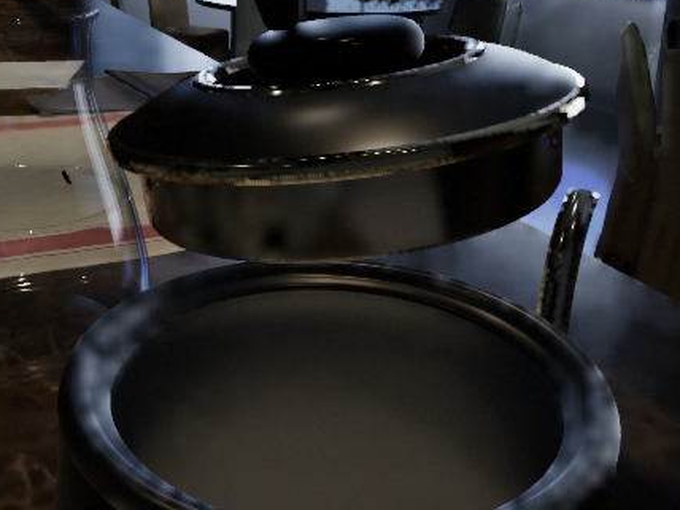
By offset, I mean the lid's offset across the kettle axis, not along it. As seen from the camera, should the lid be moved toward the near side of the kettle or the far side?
near
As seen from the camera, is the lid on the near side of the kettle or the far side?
far
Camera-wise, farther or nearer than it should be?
Farther
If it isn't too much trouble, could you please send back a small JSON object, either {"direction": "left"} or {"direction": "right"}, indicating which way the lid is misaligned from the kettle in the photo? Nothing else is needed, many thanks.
{"direction": "right"}
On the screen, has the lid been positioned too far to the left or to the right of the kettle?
It has been positioned too far to the right.
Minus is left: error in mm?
1.1 mm
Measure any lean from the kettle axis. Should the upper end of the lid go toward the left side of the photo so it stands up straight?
No
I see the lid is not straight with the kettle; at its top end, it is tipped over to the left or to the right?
It is tipped to the left.
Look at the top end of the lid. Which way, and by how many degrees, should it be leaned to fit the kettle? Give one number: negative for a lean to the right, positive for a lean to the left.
-9°
